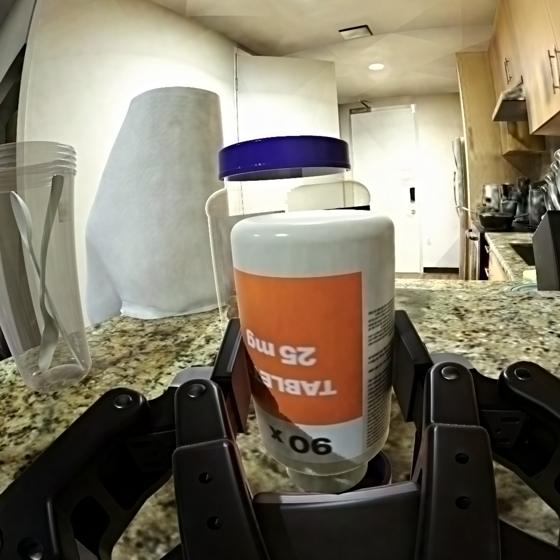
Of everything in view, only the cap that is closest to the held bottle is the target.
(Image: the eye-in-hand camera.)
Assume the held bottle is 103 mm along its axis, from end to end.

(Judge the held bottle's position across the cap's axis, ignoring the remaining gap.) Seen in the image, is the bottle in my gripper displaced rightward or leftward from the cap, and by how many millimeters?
Leftward, 8 mm

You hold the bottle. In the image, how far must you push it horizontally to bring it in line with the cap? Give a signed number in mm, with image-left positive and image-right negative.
-8 mm

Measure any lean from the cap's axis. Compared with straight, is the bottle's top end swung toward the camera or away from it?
The top end is swung toward the camera.

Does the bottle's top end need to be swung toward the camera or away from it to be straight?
The top end needs to be swung away from the camera.

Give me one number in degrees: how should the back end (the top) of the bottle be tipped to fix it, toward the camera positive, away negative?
-2°
